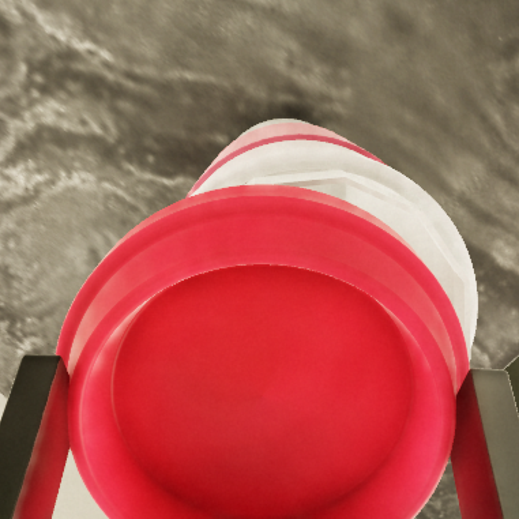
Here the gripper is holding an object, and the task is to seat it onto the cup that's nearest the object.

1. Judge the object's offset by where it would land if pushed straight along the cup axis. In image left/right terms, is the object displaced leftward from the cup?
Yes

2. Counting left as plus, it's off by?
12.6 mm

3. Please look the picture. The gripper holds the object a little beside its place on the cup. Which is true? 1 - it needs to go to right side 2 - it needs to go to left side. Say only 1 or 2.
1

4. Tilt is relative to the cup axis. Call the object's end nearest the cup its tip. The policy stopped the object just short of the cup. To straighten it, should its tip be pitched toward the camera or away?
Its tip should be pitched away from the camera.

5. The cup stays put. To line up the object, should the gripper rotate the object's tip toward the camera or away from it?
Rotate the tip 2.3° away from the camera.

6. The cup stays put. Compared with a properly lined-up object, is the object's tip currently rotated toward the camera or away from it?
The tip is rotated 2.3° toward the camera.

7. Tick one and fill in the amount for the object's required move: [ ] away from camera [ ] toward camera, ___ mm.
Toward camera, 2.5 mm
